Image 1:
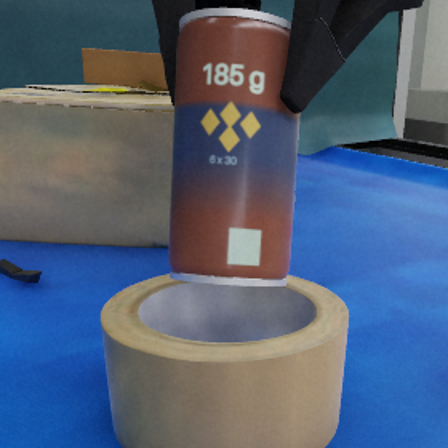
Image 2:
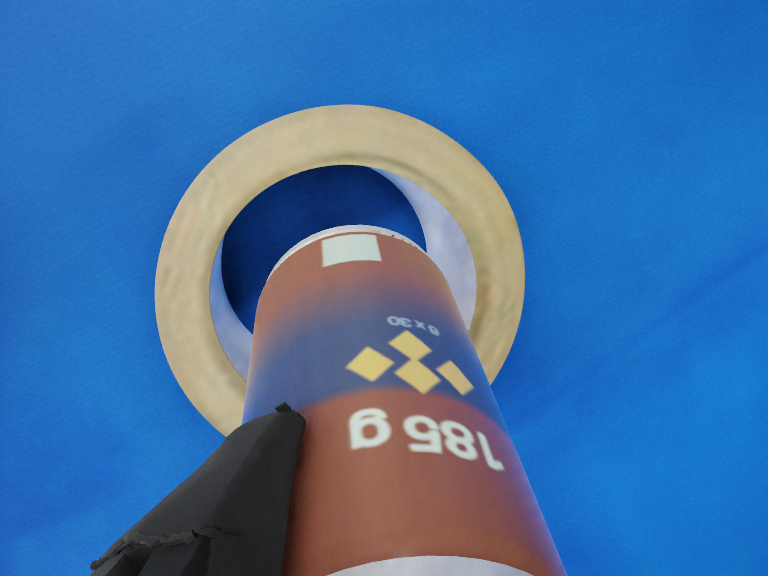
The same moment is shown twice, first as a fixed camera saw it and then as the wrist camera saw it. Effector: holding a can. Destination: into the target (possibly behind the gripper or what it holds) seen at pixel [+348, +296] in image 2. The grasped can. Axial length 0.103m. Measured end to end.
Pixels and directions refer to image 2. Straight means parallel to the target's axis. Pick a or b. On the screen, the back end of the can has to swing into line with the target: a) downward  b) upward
b
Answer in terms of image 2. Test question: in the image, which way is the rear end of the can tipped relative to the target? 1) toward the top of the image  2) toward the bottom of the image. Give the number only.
2
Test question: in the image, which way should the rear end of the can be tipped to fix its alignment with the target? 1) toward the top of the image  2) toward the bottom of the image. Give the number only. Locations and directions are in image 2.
1
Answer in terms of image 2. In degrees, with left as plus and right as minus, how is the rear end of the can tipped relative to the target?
+5.0°
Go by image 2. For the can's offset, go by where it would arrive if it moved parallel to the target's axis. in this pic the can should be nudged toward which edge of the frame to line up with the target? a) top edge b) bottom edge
a
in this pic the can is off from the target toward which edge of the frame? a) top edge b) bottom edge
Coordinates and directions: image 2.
b
